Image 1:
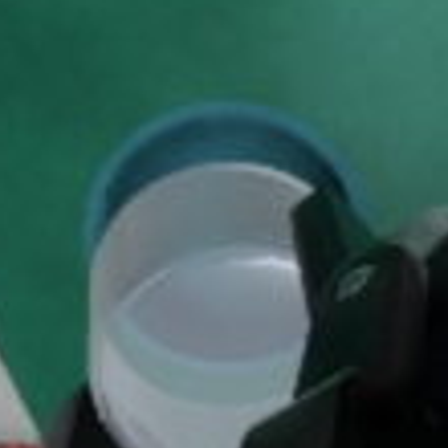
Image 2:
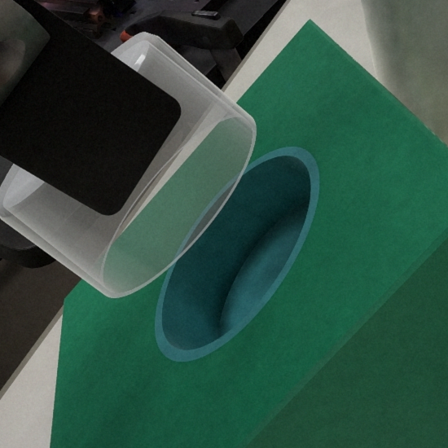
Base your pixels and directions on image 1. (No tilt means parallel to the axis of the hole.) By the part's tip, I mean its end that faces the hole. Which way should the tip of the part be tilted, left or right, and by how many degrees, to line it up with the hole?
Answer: Right, 4 degrees
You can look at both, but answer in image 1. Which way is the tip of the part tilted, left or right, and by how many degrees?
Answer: Left, 4 degrees
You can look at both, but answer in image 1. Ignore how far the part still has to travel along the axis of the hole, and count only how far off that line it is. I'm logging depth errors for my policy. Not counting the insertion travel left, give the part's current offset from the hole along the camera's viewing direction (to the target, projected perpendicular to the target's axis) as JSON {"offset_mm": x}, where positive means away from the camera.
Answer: {"offset_mm": 2}
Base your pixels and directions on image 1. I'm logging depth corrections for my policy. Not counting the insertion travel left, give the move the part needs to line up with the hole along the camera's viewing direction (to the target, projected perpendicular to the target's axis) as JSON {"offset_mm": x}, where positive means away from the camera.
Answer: {"offset_mm": -2}
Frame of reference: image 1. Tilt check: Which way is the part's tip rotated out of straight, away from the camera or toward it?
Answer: The tip is rotated 3° toward the camera.
